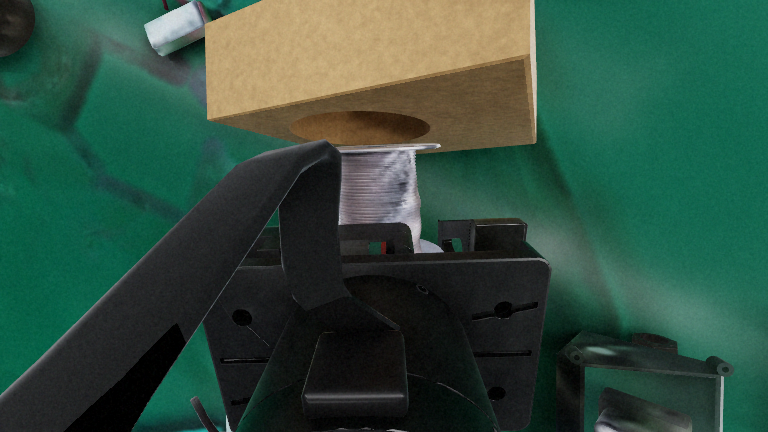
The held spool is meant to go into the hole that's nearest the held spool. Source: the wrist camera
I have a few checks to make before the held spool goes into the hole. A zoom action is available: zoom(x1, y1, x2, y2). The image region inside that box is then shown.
zoom(180, 0, 470, 290)
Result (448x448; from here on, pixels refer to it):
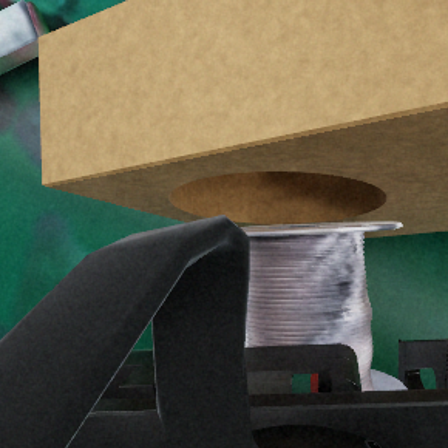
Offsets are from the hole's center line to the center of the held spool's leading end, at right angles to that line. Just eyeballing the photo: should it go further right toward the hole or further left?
It should go further left.
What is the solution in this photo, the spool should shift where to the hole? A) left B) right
A
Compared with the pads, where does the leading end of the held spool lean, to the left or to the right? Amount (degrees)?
Right, 1 degree
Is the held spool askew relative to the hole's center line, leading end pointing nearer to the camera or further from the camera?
Nearer
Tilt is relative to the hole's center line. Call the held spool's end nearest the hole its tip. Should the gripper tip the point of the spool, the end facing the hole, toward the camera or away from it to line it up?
Away from it
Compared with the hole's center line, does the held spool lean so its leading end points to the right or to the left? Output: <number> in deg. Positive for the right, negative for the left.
-2
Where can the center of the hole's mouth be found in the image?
(278,203)
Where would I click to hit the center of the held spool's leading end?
(296,225)
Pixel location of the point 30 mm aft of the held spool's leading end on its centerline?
(300,317)
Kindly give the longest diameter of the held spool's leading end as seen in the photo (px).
213 px
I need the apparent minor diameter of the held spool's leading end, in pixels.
6 px
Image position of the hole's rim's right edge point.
(385,203)
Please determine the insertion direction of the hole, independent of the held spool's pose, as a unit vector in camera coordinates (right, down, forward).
[-0.01, -1.00, -0.03]
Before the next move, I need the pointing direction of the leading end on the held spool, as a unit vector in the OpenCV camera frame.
[-0.03, -0.97, -0.24]
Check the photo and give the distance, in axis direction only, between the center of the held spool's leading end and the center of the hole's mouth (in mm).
6.8 mm
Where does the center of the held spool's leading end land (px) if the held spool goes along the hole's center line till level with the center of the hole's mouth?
(296,203)
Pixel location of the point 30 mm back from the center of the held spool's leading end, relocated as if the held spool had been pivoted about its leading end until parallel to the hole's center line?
(297,319)
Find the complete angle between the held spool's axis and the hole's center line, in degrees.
12 degrees
